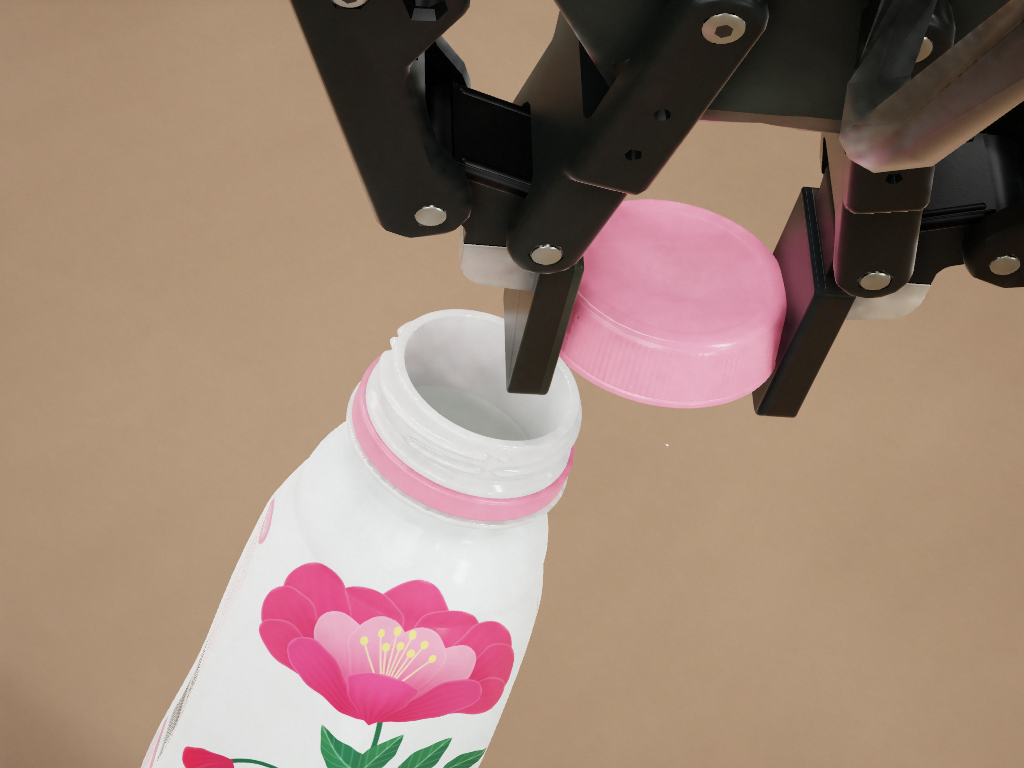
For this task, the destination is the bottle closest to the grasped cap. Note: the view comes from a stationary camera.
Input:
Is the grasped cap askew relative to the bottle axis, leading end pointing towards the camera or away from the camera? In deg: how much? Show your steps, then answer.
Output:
If it were straight, the grasped cap would be seen about 54° from end-on
It's seen about 51° from end-on
Its rear end leans 54 - 51 = 3° towards the camera, so its leading end points away from the camera
So: away, 3°
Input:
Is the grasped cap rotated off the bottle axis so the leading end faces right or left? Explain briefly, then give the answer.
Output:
Leading end at (659, 324)
10 mm back along its center line: (671, 278)
If it were straight, that would be at (682, 280)
The difference has a component of 10.8 px left
At about 6.11 px/mm, that's 10.8 / 6.11 = 1.8 mm
Its rear end leans asin(1.8 / 10) = 10° that way, so its leading end points right
So: right
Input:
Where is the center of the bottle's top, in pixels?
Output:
(488, 375)
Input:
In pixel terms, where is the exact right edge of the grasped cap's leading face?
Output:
(777, 363)
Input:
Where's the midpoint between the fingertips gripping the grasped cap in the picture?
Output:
(644, 363)
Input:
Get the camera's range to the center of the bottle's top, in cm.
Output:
38.4 cm
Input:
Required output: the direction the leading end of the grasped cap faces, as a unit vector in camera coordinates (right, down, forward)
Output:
[-0.15, 0.73, 0.66]
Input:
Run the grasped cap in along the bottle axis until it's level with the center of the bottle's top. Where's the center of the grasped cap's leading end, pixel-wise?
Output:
(603, 432)
